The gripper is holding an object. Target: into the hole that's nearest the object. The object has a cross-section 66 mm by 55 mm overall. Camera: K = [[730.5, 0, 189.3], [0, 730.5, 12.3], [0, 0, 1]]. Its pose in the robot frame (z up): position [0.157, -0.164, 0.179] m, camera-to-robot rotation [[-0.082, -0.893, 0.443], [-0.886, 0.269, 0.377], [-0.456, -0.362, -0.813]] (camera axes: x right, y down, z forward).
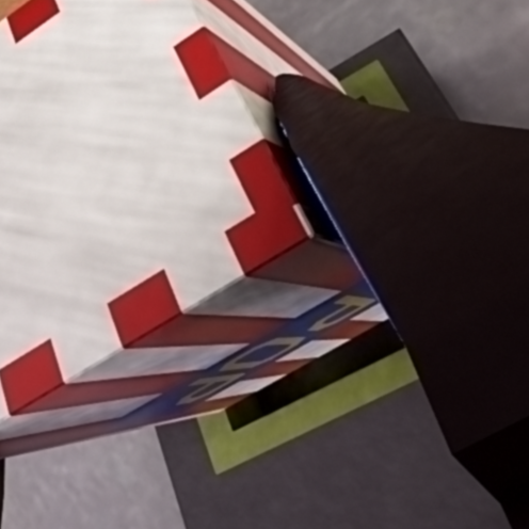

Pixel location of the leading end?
[279, 238]
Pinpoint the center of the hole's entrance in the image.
[301, 256]
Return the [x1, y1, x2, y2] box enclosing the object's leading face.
[135, 78, 461, 412]
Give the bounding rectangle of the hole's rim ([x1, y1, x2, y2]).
[155, 94, 487, 432]
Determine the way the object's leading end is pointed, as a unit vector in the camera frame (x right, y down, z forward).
[0.44, 0.34, 0.83]
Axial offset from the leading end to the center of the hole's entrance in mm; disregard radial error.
6.8 mm
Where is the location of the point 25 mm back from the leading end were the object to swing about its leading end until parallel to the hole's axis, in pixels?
[239, 225]
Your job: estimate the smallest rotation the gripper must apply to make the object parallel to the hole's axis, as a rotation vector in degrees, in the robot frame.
[-1, 2, 0]
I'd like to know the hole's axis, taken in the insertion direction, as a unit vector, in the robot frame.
[0.00, 0.00, -1.00]
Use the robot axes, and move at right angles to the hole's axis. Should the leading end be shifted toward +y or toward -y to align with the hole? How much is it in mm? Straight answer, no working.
2.6 mm -y
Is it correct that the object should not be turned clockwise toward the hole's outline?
No
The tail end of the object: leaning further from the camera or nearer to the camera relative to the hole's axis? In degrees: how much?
1° nearer
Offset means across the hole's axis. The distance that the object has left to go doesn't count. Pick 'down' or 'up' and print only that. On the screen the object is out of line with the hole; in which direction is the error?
up
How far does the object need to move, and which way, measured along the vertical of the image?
2.7 mm toward the bottom
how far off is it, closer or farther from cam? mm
farther, 3.9 mm
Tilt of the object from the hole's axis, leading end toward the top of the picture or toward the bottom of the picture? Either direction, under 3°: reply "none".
none
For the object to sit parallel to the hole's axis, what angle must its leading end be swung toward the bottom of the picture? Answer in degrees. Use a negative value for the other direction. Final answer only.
1
